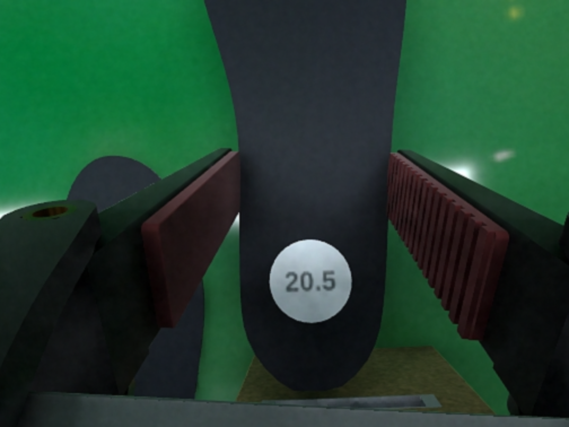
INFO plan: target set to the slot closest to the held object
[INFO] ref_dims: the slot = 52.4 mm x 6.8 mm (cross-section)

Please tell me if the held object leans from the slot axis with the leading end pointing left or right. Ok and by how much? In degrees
Left, 0.3°
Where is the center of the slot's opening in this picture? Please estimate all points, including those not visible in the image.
[347, 403]
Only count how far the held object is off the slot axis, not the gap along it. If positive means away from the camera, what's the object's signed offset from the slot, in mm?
+4.4 mm
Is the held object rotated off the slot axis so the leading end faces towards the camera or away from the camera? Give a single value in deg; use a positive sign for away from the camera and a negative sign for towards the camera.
1.2
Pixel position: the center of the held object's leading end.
[315, 387]
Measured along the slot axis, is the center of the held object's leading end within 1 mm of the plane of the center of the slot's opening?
No
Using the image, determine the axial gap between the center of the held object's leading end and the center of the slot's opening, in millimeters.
3.6 mm
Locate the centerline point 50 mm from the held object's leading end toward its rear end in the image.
[306, 253]
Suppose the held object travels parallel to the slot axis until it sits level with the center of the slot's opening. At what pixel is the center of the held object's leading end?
[316, 397]
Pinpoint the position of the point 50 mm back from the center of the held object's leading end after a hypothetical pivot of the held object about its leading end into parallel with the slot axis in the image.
[305, 253]
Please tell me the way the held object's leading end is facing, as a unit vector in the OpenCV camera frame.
[0.07, 1.00, 0.02]
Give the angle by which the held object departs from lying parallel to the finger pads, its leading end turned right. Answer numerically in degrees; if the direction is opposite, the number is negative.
5.2
